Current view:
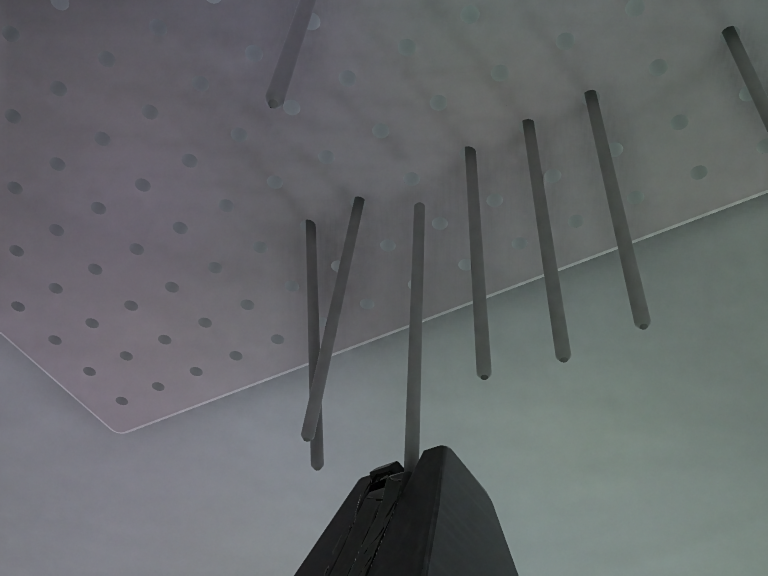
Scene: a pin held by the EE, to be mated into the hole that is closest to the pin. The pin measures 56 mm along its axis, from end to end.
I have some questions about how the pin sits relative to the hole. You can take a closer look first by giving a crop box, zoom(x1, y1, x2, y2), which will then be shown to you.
zoom(330, 130, 550, 350)
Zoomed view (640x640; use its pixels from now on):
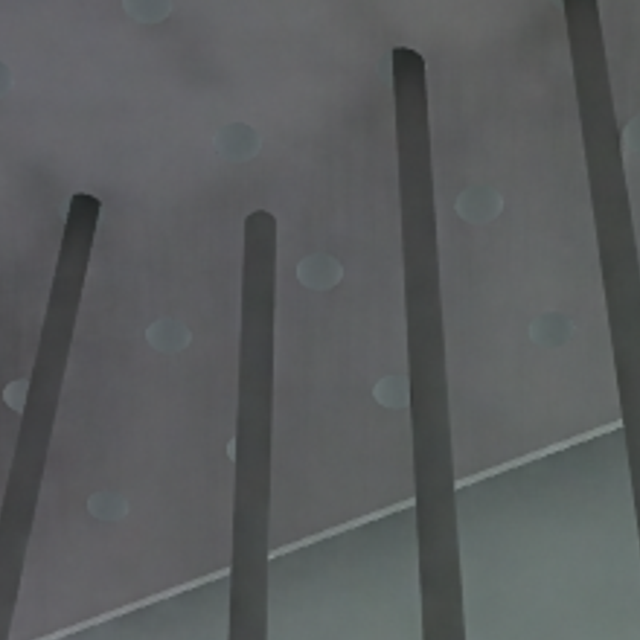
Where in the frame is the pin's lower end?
(260, 216)
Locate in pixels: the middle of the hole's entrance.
(237, 142)
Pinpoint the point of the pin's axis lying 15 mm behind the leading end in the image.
(254, 413)
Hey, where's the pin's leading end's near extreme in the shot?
(261, 203)
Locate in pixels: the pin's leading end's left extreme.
(244, 215)
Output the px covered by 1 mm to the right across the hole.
18.5
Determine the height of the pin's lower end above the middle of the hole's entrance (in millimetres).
7
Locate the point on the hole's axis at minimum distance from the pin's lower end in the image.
(231, 216)
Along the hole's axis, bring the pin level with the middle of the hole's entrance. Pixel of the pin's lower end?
(265, 143)
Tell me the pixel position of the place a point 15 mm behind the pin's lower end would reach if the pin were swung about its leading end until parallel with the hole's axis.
(248, 401)
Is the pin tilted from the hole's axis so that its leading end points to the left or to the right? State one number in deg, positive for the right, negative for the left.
-1
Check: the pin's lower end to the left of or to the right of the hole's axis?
Right
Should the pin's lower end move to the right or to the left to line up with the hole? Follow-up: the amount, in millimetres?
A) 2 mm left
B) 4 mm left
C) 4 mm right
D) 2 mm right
A
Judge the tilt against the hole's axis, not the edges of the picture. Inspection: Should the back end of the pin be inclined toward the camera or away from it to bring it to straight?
The back end should be inclined 3° toward the camera.
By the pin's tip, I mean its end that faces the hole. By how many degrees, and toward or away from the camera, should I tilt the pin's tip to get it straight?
3 degrees, away from the camera.
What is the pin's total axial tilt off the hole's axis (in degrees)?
3
